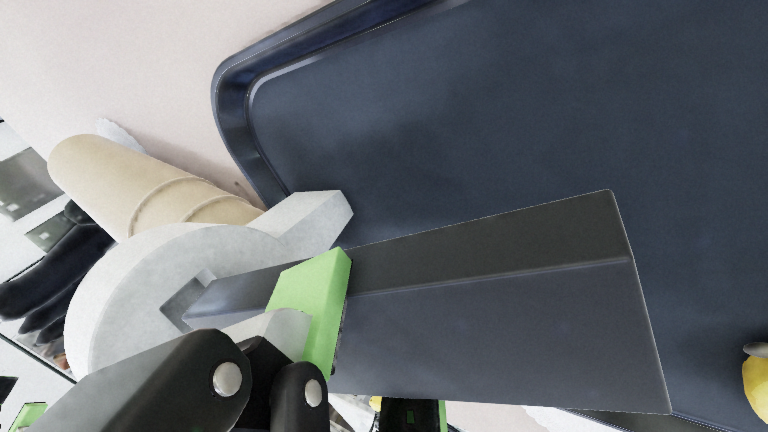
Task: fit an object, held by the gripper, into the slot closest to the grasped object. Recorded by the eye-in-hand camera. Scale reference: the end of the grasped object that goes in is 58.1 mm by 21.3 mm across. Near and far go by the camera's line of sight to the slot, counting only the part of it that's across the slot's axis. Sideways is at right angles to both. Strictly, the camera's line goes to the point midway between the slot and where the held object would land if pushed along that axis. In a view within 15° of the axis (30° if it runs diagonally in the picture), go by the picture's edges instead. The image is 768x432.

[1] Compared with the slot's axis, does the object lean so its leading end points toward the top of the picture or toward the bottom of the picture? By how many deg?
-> down, 15 degrees

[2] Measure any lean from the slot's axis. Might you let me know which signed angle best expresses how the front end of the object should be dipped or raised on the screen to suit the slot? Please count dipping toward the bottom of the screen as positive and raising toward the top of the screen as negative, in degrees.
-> -15°

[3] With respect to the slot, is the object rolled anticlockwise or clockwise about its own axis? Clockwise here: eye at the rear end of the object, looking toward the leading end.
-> anticlockwise

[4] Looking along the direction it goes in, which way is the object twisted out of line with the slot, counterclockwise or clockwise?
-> It's twisted 3° counterclockwise out of line.

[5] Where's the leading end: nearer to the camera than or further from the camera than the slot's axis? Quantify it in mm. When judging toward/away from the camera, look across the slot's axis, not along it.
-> further, 3 mm

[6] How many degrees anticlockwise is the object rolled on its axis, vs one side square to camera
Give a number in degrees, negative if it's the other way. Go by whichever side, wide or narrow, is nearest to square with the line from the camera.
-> -36
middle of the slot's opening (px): [226, 331]
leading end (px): [243, 336]
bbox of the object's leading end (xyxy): [179, 278, 293, 390]
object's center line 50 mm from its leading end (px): [322, 331]
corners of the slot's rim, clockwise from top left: [155, 310], [205, 266], [279, 347], [245, 390]
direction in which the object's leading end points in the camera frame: [-0.82, 0.23, 0.53]
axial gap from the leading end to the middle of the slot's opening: 11 mm
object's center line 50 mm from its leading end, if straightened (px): [313, 368]
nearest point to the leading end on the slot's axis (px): [238, 337]
